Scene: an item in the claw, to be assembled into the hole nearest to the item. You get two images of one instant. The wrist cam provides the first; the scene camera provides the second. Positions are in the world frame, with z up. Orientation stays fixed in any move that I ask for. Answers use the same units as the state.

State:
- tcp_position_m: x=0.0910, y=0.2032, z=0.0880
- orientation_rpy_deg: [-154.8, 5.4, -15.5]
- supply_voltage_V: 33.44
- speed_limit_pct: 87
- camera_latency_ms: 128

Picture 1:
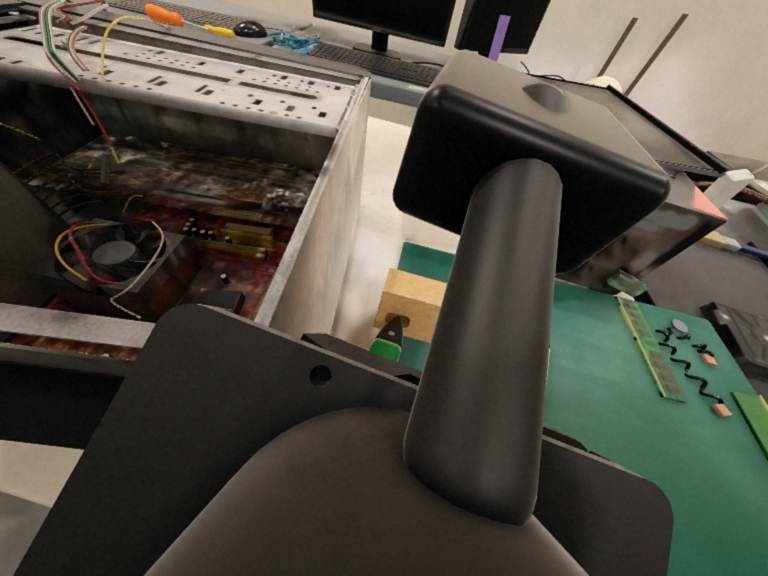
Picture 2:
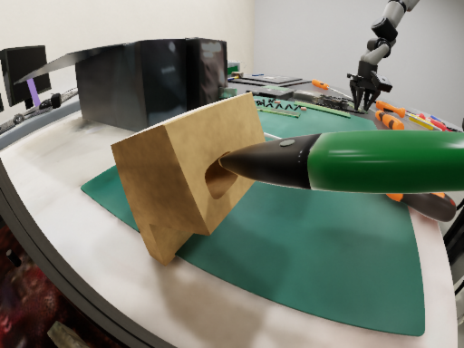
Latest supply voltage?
33.44 V
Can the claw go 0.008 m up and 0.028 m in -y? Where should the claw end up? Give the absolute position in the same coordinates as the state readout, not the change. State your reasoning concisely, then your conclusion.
Now at x=0.0910, y=0.2032, z=0.0880
Move by x=0.0000, y=-0.0280, z=0.0080
x: 0.0910 + 0.0000 = 0.0910
y: 0.2032 - 0.0280 = 0.1752
z: 0.0880 + 0.0080 = 0.0960
Answer: x=0.0910, y=0.1752, z=0.0960
